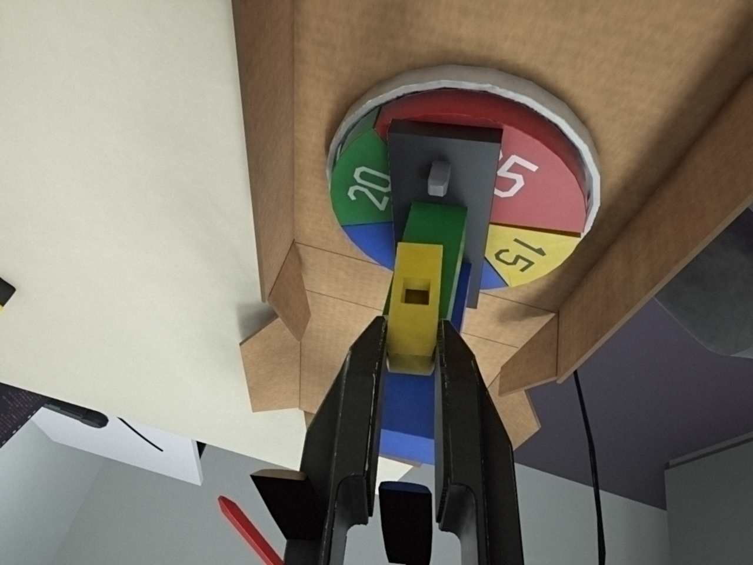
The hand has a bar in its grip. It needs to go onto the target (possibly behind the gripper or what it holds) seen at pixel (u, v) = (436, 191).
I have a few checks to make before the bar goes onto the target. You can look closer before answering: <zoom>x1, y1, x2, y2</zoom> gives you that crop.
<zoom>320, 170, 520, 370</zoom>
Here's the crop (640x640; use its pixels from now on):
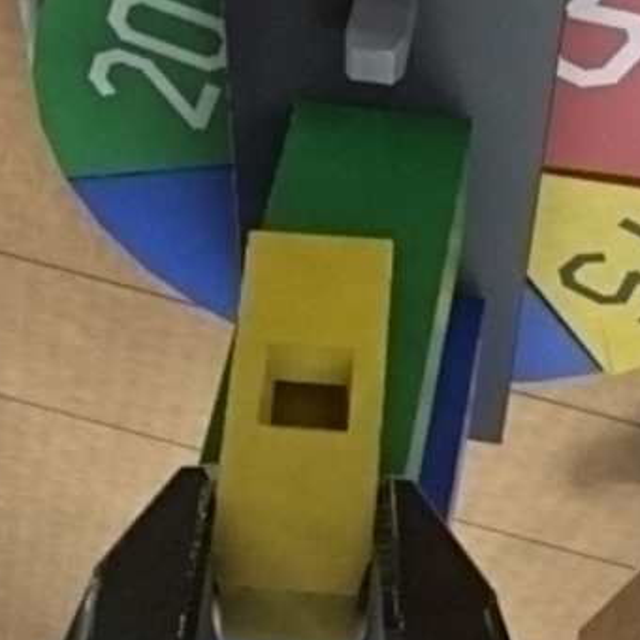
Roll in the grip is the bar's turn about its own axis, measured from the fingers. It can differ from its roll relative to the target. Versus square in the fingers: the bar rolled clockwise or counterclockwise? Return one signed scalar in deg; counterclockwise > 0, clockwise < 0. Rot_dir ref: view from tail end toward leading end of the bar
1
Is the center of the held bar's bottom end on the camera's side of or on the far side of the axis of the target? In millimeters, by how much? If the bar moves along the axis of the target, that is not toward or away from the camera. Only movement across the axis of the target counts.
0.5 mm to the camera's side
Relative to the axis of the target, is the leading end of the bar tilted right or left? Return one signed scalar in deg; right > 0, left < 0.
-6
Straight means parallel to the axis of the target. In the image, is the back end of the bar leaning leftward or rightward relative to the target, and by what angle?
Rightward, 6°
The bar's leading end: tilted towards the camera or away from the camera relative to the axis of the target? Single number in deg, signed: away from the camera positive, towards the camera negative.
1
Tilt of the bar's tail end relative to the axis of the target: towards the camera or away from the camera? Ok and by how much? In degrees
1 degree towards
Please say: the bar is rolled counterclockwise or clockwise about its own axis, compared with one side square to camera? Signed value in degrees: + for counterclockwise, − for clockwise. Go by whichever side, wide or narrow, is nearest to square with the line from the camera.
2
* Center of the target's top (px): [371, 67]
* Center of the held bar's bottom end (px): [319, 278]
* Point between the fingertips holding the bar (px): [295, 485]
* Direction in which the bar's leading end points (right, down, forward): [0.12, -0.81, 0.58]
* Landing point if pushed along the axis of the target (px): [371, 63]
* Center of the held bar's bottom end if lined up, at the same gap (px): [319, 281]
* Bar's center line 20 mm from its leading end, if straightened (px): [279, 441]
